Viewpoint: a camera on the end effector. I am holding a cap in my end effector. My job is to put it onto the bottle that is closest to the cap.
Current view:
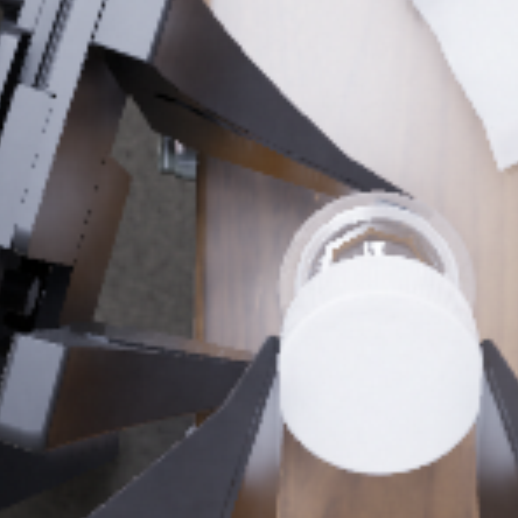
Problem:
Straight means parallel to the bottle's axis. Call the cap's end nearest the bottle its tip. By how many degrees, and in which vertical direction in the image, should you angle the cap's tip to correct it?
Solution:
24° down
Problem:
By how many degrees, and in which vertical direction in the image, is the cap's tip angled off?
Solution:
24° up
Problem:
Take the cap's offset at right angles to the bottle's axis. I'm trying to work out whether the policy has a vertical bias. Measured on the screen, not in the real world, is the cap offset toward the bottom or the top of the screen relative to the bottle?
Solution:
Bottom
